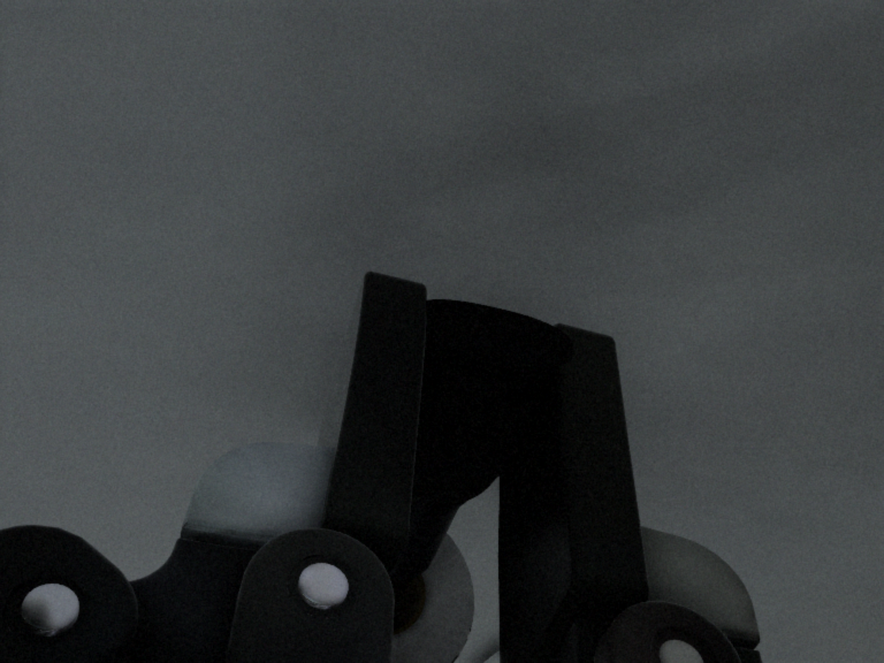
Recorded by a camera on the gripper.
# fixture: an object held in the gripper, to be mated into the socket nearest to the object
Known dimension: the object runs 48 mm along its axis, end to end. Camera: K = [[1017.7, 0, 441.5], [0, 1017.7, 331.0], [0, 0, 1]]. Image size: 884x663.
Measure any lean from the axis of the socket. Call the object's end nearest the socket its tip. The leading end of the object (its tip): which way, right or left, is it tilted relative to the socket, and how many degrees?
Right, 2°
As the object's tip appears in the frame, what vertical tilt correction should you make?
Tip tilted up
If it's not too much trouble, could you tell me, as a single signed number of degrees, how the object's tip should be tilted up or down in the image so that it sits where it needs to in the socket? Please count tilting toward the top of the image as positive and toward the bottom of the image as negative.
+7°
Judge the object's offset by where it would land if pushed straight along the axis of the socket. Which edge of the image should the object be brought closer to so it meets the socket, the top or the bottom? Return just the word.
bottom
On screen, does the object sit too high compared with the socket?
Yes
